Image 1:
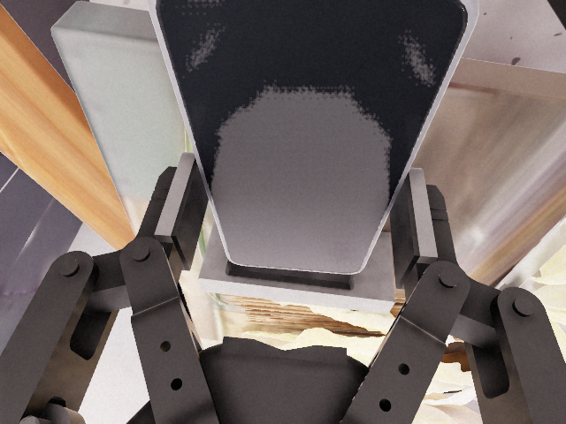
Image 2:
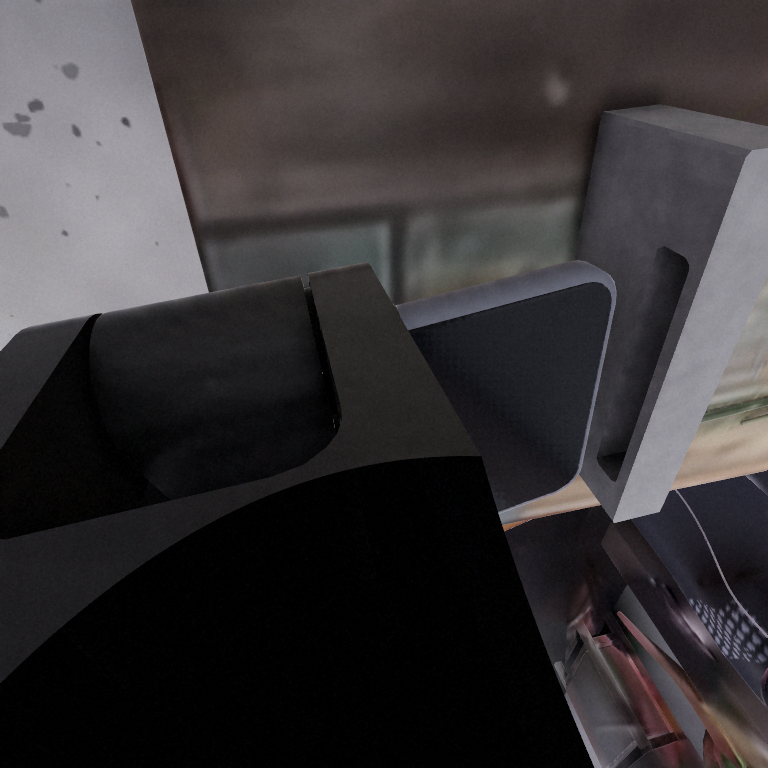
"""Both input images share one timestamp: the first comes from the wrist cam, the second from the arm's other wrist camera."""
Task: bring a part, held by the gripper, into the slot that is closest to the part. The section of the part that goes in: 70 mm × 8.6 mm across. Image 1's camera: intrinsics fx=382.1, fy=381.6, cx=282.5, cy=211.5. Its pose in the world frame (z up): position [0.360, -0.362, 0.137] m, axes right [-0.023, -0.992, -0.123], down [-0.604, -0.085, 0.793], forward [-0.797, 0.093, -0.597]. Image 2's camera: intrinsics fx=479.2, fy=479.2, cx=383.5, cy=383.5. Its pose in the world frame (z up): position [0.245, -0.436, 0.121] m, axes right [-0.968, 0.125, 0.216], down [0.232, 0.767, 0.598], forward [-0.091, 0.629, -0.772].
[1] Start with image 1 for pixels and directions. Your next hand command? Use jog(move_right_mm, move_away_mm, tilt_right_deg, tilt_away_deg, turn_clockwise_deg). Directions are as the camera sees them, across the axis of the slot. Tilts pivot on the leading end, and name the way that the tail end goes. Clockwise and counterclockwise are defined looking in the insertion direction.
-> jog(-2.0, 0.3, 1, 6, 1)
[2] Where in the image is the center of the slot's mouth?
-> [289, 274]
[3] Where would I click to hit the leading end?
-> [294, 263]
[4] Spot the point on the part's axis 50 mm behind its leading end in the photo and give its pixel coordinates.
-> [297, 216]
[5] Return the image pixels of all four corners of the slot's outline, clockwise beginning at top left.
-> [228, 258], [354, 273], [354, 290], [224, 275]
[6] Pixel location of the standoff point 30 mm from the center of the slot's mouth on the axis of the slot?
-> [292, 246]
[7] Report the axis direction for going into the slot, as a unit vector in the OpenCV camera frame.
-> [-0.03, 0.60, 0.80]
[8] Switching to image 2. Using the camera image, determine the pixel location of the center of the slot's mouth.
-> [633, 381]
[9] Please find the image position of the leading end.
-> [589, 385]
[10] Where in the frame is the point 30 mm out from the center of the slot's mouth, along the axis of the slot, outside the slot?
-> [528, 403]
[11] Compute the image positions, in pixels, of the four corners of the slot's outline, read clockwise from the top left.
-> [659, 243], [692, 261], [615, 485], [595, 460]
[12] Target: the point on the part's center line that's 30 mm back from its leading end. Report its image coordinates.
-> [484, 418]
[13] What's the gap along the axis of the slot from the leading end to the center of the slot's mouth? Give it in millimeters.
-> 13.4 mm
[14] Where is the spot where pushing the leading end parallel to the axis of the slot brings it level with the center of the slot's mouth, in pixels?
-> [636, 376]
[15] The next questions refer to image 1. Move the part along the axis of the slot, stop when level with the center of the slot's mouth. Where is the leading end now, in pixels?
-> [293, 275]
